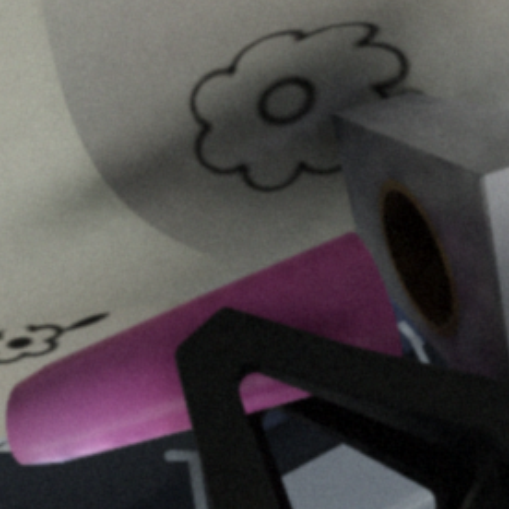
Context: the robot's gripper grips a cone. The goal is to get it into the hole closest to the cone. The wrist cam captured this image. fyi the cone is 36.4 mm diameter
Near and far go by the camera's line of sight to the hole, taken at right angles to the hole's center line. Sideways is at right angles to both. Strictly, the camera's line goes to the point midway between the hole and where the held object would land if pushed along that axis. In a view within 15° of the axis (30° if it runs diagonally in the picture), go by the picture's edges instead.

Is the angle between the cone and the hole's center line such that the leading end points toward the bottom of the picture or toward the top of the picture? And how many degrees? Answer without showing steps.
down, 1°

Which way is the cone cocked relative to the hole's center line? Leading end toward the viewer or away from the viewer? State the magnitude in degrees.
0°
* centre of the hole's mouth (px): (413, 256)
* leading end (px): (371, 298)
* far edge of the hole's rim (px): (395, 264)
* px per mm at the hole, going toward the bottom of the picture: 3.8
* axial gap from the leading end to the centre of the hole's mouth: 15.5 mm
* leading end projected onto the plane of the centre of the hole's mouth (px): (422, 278)
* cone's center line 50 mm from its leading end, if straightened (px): (181, 371)
